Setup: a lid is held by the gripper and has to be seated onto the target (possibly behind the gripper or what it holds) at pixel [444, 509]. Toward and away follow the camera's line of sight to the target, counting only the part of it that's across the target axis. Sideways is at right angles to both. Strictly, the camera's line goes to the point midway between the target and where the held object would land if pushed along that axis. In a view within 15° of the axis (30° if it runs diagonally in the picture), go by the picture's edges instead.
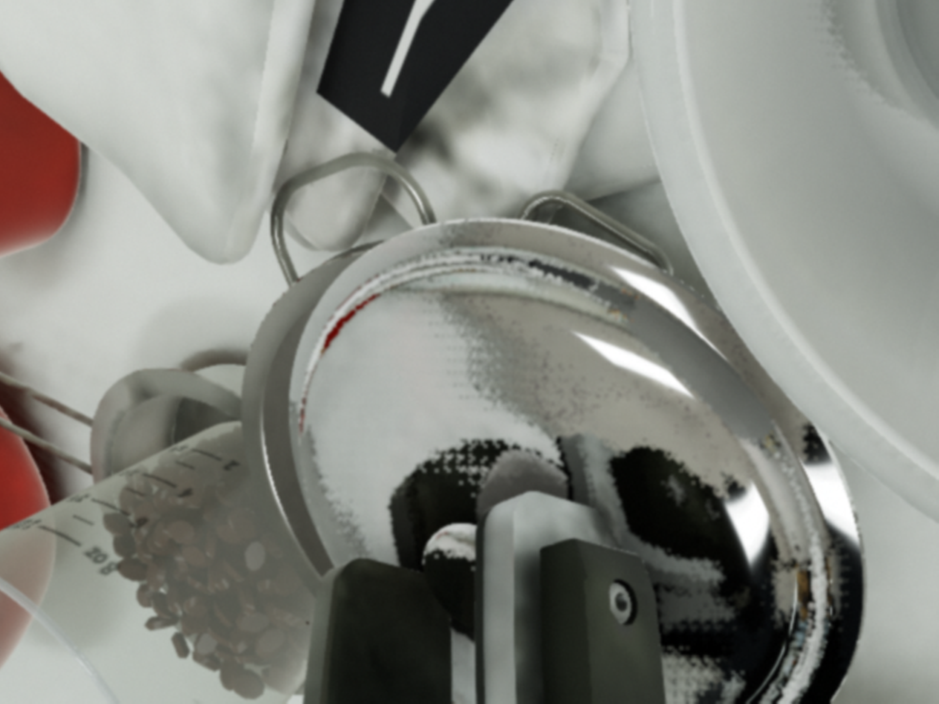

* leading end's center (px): (528, 517)
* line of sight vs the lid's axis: 44°
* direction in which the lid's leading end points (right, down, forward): [0.53, -0.37, 0.76]
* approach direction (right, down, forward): [0.51, -0.37, 0.78]
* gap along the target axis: 0.0102 m
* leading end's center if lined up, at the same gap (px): (414, 540)
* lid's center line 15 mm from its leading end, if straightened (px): (482, 572)

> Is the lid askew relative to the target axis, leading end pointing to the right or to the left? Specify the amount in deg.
right, 1°

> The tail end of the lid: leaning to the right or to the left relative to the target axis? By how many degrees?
left, 1°

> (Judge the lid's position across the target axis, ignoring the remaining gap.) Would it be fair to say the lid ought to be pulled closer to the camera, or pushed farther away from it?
pushed

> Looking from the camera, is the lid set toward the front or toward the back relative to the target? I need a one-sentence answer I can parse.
It is set toward the front.

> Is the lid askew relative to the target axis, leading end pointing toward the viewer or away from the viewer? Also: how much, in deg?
toward, 1°
